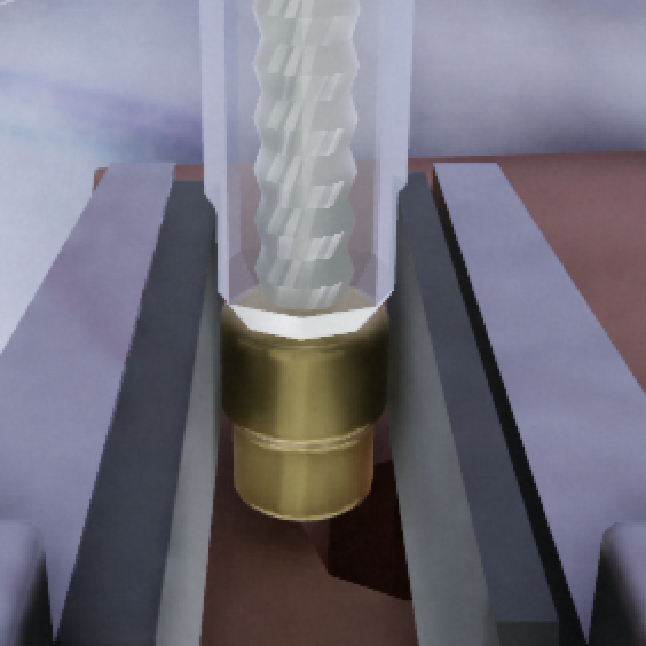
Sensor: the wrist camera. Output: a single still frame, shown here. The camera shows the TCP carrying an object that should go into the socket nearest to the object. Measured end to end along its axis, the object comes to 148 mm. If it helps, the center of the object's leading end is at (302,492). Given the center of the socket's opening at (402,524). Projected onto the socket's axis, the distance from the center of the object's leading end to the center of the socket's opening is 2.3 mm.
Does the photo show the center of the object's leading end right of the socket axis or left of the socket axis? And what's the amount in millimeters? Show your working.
Leading end at (302,492), socket at (402,524)
Gap along the axis ≈ 2.3 mm
Pushed straight in, it lands at (302,518)
Its miss has a component of 99.9 px left
Scale that way ≈ 14.82 px/mm
Offset = 99.9 / 14.82 = 6.7 mm
Final answer: left, 6.7 mm

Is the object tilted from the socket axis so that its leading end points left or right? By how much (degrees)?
right, 1 degree

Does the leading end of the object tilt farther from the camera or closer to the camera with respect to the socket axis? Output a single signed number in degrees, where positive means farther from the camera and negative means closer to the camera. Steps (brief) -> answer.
Leading end at (302,492)
30 mm back along its center line: (305,45)
If it were straight, that would be at (310,68)
The difference has a component of 29.5 px farther from the camera
At about 6.49 px/mm, that's 29.5 / 6.49 = 4.5 mm
Its back end leans asin(4.5 / 30) = 9° that way, so its leading end points closer to the camera
Final answer: -9
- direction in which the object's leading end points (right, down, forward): [0.00, 0.93, 0.36]
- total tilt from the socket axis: 9 degrees
